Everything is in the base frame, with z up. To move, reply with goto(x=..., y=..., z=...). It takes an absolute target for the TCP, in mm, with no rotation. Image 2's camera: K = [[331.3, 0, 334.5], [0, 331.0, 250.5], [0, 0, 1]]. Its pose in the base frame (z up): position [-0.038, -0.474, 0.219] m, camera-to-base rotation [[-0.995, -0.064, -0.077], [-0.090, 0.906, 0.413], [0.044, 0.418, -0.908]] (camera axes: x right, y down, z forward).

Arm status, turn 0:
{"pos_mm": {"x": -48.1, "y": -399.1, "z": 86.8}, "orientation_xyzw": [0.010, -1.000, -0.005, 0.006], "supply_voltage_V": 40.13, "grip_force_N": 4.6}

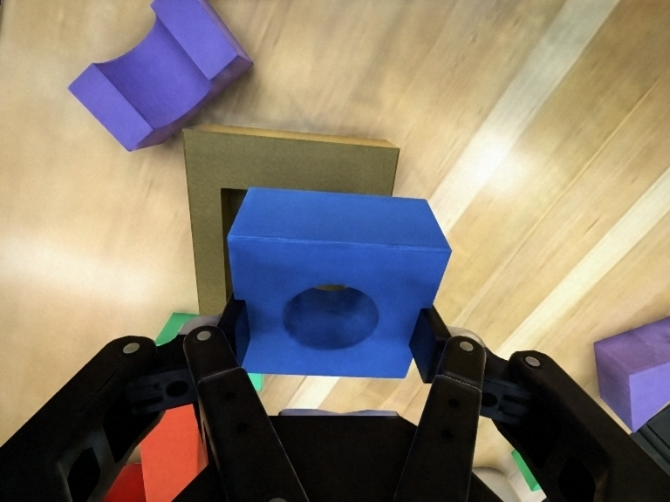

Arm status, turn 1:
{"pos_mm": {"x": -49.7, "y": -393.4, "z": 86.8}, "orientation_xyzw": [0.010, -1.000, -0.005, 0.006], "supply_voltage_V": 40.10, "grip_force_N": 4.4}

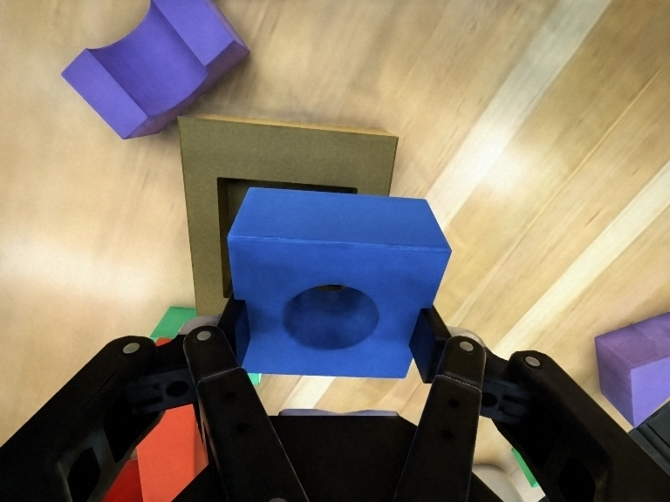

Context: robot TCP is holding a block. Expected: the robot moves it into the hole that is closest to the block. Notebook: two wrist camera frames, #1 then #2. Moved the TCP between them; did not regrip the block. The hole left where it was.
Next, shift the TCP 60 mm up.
goto(x=-49.7, y=-393.4, z=146.8)
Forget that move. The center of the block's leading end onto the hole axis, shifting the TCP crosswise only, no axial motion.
goto(x=-24.7, y=-384.6, z=86.8)
